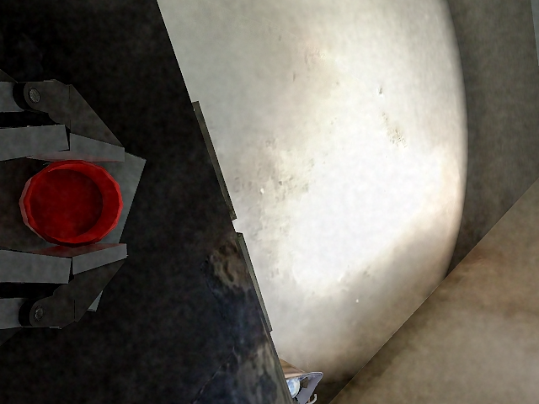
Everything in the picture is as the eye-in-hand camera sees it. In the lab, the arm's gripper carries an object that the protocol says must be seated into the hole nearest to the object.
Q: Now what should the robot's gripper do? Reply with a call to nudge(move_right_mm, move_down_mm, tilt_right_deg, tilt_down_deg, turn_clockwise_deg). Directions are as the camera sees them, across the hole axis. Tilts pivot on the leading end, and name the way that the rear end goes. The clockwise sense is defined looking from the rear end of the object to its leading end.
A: nudge(1.8, -2.7, 0, 0, 0)
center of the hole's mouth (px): (68, 198)
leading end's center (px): (65, 204)
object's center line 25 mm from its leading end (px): (76, 203)
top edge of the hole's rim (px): (68, 158)
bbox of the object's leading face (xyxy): [18, 165, 106, 243]
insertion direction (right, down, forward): [-0.62, 0.00, 0.79]
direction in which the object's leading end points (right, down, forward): [-0.62, 0.01, 0.79]

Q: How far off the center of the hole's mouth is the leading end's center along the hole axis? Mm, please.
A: Can't tell exactly from nearly end-on: probably 0 to 11 mm. A look from the side would settle it.
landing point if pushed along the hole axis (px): (64, 204)
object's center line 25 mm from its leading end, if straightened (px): (76, 204)
